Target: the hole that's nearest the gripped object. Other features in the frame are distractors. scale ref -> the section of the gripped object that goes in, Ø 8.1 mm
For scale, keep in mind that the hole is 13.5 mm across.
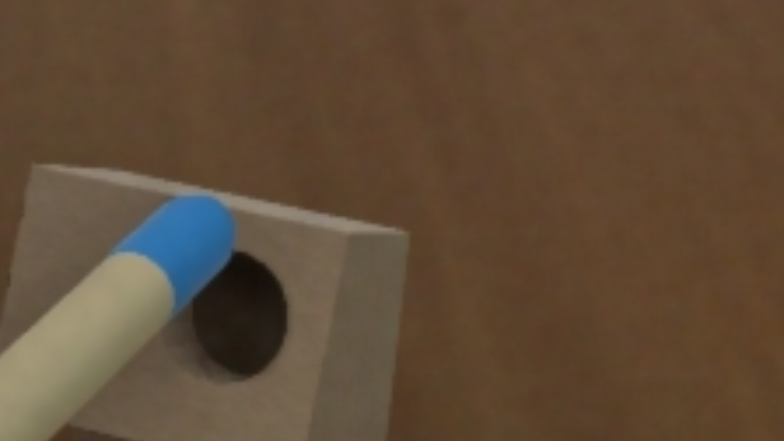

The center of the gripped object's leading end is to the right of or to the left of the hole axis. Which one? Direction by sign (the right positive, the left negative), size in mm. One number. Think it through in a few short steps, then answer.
Leading end at [206, 223], hole at [222, 316]
Gap along the axis ≈ 13.8 mm
Pushed straight in, it lands at [243, 223]
Its miss has a component of 20.6 px to the right
Scale that way ≈ 9.79 px/mm
Offset = 20.6 / 9.79 = 2.1 mm
Answer: 2.1
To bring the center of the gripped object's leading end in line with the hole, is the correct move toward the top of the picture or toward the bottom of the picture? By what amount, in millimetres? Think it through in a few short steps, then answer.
Leading end at [206, 223], hole at [222, 316]
Gap along the axis ≈ 13.8 mm
Pushed straight in, it lands at [243, 223]
Its miss has a component of 92.7 px toward the top of the picture
Scale that way ≈ 10.11 px/mm
Offset = 92.7 / 10.11 = 9.2 mm
Answer: down, 9.2 mm
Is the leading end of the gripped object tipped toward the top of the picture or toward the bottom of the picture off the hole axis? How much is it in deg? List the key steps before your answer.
Leading end at [206, 223]
30 mm back along its center line: [51, 372]
If it were straight, that would be at [110, 222]
The difference has a component of 151.5 px toward the bottom of the picture
At about 12.07 px/mm, that's 151.5 / 12.07 = 12.6 mm
Its back end leans asin(12.6 / 30) = 25° that way, so its leading end points toward the top of the picture
Answer: up, 25°
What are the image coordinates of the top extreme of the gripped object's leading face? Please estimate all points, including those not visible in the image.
[199, 188]
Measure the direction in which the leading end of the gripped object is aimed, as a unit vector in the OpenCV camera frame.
[0.45, -0.42, 0.79]
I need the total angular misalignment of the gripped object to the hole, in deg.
28°
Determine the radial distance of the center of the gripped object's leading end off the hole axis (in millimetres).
9.4 mm
